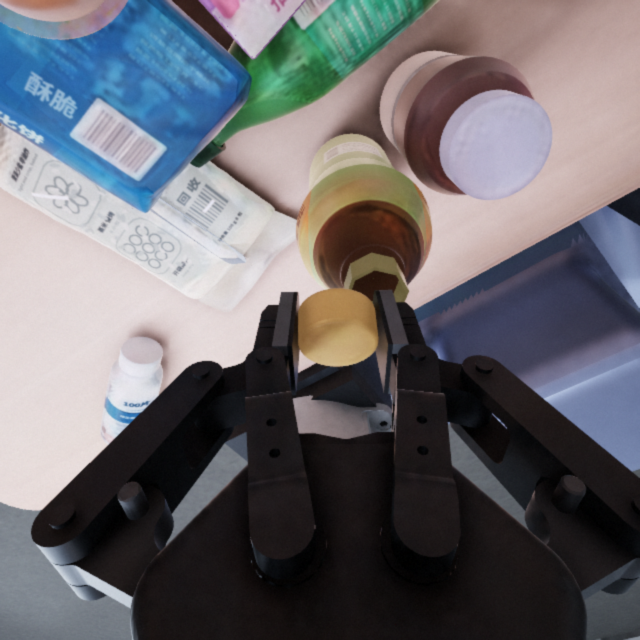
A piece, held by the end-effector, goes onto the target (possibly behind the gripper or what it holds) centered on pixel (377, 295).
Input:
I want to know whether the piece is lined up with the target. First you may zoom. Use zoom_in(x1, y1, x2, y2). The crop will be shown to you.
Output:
zoom_in(240, 170, 490, 420)
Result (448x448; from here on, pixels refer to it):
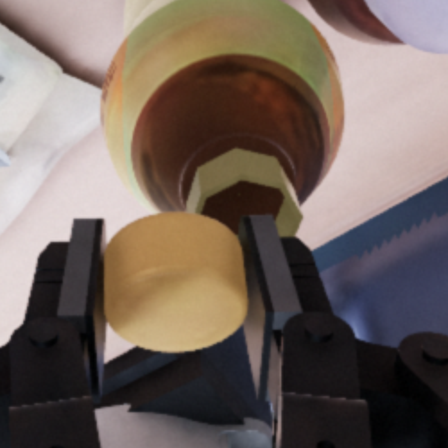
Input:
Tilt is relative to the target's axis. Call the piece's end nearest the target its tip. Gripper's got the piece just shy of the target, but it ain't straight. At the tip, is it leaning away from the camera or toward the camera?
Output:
Toward
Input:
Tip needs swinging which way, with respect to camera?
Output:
Away from the camera.
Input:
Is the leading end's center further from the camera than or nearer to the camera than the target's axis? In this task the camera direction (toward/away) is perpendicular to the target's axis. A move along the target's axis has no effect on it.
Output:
Further
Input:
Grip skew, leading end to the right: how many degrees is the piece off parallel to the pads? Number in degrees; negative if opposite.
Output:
-0.5
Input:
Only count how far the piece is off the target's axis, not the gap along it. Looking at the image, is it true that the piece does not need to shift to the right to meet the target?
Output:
No
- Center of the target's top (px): [245, 224]
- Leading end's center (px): [172, 256]
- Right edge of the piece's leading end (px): [242, 248]
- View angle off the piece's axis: 50.0 deg
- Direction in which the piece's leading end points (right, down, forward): [-0.02, -0.78, 0.63]
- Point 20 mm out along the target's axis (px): [256, 275]
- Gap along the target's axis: 5.1 mm
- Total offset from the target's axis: 17.3 mm
